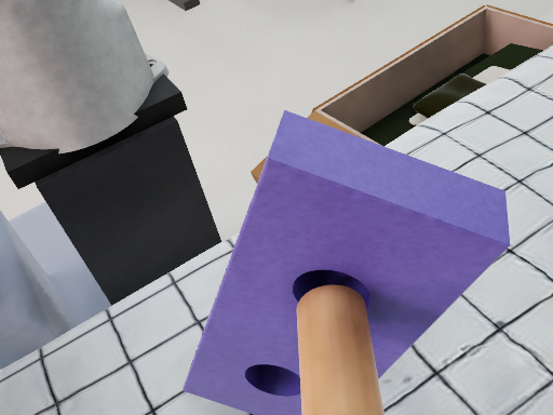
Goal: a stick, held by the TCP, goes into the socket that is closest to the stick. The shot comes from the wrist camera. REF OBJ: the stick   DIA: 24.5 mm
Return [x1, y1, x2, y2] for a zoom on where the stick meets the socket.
[230, 165, 480, 415]
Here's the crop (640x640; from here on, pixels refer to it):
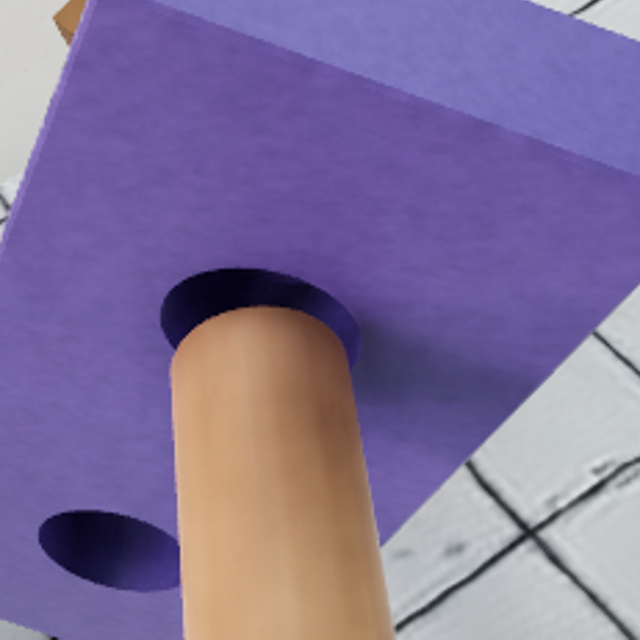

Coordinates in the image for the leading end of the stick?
(258, 362)

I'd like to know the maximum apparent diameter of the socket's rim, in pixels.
204

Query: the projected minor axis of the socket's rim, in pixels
118

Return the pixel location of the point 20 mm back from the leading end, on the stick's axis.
(271, 482)

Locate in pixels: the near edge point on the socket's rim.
(270, 270)

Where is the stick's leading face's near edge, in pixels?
(266, 302)

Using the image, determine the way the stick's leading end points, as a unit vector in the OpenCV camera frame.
[-0.01, -0.64, 0.77]

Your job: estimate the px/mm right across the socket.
7.1

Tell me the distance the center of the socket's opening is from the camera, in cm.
21.1 cm

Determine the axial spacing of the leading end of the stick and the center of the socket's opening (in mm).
5.2

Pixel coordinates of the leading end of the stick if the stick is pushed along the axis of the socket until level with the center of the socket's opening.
(263, 331)

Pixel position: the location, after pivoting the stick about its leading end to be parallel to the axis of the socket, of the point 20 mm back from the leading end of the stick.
(235, 488)

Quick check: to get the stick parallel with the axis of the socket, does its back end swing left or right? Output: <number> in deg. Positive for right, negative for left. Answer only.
-13

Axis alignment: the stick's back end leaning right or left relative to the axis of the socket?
Right

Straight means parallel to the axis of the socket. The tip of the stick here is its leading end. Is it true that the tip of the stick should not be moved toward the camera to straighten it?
No

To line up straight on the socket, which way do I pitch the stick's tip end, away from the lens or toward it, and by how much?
Toward the lens, 7°
